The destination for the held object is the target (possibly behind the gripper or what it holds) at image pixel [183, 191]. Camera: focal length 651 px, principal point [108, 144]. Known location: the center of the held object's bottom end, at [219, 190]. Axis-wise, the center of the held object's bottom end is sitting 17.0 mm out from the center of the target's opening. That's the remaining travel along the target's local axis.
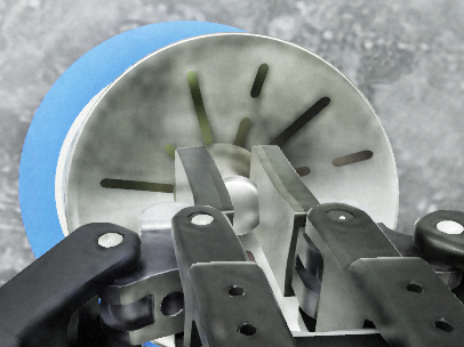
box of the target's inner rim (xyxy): [61, 67, 309, 310]
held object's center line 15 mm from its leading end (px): [228, 198]
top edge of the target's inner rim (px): [185, 67]
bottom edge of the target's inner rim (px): [181, 310]
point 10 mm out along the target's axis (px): [183, 198]
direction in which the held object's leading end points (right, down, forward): [0.02, -0.06, 1.00]
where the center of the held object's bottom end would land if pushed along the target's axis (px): [216, 179]
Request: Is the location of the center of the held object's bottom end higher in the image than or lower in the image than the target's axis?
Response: higher
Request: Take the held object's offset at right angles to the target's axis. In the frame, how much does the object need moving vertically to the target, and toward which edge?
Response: 4.0 mm, toward the bottom edge
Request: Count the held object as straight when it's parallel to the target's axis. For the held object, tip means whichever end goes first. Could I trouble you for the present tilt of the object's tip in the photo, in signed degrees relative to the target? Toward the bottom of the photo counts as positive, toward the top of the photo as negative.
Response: +4°
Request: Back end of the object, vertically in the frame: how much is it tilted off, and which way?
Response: 4°, up
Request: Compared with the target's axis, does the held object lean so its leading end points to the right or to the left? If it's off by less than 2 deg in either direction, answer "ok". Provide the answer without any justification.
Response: left
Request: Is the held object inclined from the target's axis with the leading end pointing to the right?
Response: no
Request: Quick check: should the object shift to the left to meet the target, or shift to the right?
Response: It should shift to the left.
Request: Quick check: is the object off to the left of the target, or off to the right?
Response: It's off to the right.
